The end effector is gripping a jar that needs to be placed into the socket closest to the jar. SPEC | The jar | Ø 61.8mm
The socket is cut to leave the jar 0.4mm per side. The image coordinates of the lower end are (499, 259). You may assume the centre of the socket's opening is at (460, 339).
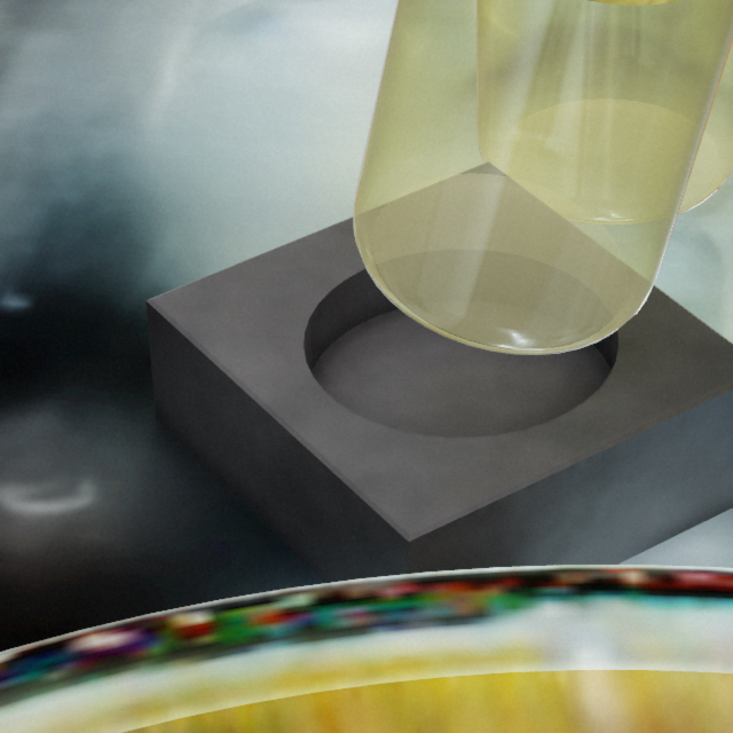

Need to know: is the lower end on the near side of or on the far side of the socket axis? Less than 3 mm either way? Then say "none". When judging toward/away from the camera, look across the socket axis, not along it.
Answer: far side
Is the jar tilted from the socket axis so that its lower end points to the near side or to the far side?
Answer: far side
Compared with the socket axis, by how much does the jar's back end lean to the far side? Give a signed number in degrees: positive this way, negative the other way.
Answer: -6
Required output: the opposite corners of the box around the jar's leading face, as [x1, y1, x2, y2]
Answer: [357, 164, 641, 360]
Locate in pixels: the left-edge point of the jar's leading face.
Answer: (356, 238)
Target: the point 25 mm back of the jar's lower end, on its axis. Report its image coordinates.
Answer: (525, 163)
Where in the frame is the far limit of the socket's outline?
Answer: (461, 249)
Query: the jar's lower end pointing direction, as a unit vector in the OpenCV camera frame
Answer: [-0.17, 0.71, 0.68]
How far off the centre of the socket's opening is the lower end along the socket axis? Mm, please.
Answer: 12.6 mm
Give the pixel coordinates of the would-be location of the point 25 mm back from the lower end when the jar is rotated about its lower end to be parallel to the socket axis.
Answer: (500, 154)
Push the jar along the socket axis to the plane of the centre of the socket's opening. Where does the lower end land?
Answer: (499, 310)
